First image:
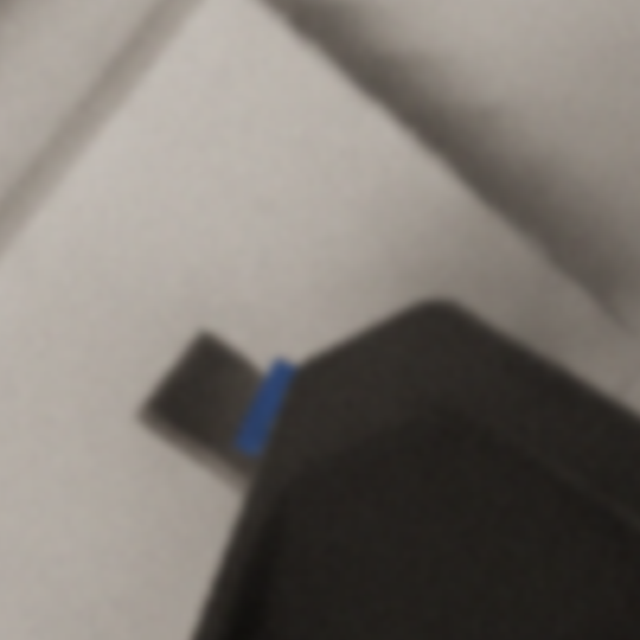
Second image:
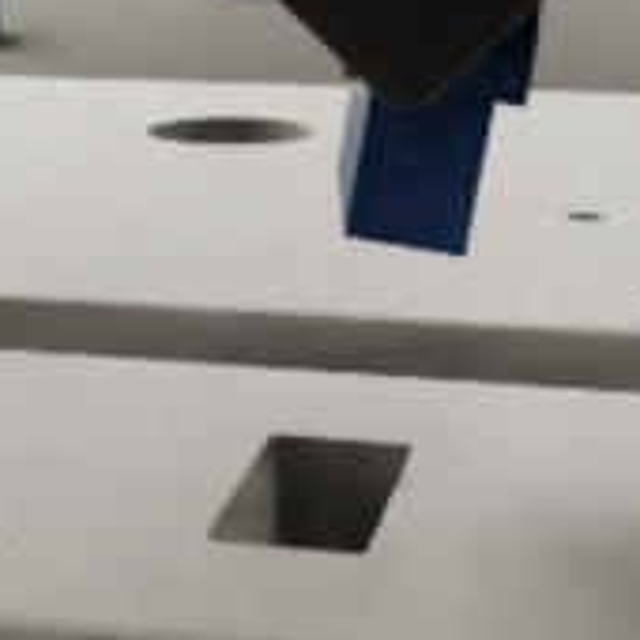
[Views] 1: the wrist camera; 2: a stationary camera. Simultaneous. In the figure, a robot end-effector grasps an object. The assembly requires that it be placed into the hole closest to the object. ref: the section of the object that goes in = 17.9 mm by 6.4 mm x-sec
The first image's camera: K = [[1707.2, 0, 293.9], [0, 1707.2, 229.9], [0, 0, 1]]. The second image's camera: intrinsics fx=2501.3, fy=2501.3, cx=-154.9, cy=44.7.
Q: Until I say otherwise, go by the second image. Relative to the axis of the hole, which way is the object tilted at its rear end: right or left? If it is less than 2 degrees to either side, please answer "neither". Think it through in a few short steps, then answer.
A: Leading end at [397, 209]
10 mm back along its center line: [427, 35]
If it were straight, that would be at [398, 32]
The difference has a component of 29.1 px right
At about 18.52 px/mm, that's 29.1 / 18.52 = 1.6 mm
Its rear end leans asin(1.6 / 10) = 9° that way, so its leading end points left
Final answer: Right

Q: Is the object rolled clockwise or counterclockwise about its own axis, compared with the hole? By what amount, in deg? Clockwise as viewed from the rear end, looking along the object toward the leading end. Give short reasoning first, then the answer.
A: Across its leading end, its midline runs from [340, 200] to [454, 218]
Matched to the hole, that would run from [341, 198] to [454, 220]
So it's rolled about 10° counterclockwise
Final answer: Counterclockwise, 10 degrees

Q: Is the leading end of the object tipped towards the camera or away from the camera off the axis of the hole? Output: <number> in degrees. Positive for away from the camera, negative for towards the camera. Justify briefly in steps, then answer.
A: If it were straight, the object would be seen about 79° from end-on
It's seen about 77° from end-on
Its rear end leans 79 - 77 = 2° towards the camera, so its leading end points away from the camera
Final answer: 2

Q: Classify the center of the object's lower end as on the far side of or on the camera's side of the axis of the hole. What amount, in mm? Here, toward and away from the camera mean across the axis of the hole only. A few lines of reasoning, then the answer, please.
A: The second image: leading end at [397, 209], hole at [315, 487]
The first image: leading end at [357, 448], hole at [267, 442]
Let g be the gap along the axis, d the offset away from the second image's camera, and s the offset to the right in the second image
s ≈ 4.5 mm
In the second image it looks 15.5 mm out along the axis: 0.95 g + 0.3 d = 15.5
In the first image it looks 4.8 mm out along the axis: 0.49 g - 0.85 d - 0.21 s = 4.8
Solving: g = 15.6 mm, d = 2.2 mm
Final answer: Far side, 2.2 mm
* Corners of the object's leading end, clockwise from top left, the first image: [273, 356], [472, 451], [436, 535], [233, 445]
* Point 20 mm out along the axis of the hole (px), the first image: [378, 543]
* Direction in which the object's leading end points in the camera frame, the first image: [-0.47, -0.09, 0.88]
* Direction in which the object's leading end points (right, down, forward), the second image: [-0.12, 0.97, 0.19]
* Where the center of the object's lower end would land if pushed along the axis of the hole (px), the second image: [395, 478]
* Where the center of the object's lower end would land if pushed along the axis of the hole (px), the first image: [273, 379]

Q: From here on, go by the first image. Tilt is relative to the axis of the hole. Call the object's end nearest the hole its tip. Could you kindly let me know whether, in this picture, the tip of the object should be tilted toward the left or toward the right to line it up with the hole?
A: The tip should be tilted toward the right.

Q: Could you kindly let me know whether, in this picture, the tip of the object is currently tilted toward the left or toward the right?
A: The tip is tilted toward the left.

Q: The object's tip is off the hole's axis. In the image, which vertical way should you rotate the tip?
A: Up

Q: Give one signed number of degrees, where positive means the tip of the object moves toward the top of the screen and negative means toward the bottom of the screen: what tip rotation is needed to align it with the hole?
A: 7
